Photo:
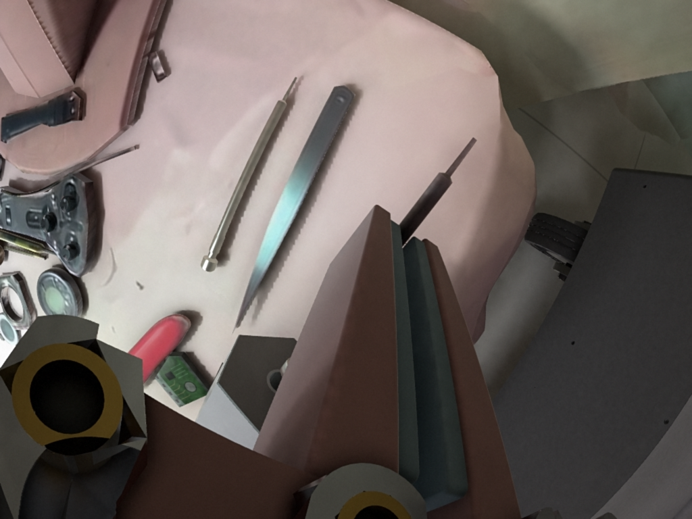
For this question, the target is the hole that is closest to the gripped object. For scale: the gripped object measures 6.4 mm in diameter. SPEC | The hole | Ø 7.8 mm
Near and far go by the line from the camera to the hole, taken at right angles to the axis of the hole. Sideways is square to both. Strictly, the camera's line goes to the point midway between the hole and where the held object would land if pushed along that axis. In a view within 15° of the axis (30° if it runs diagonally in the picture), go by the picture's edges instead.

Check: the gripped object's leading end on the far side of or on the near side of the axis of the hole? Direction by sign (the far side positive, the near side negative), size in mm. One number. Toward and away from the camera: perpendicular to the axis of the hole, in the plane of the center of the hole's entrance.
0.2
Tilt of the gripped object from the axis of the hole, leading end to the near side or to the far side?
Near side
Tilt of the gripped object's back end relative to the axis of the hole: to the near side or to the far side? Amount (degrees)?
10 degrees to the far side
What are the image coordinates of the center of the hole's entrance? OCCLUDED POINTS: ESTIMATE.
[281, 382]
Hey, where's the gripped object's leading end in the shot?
[288, 375]
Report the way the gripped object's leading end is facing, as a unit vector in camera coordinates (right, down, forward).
[-0.57, 0.76, 0.32]
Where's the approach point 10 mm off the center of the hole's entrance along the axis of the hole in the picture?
[294, 366]
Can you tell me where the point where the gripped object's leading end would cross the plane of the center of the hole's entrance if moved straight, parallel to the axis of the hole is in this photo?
[282, 382]
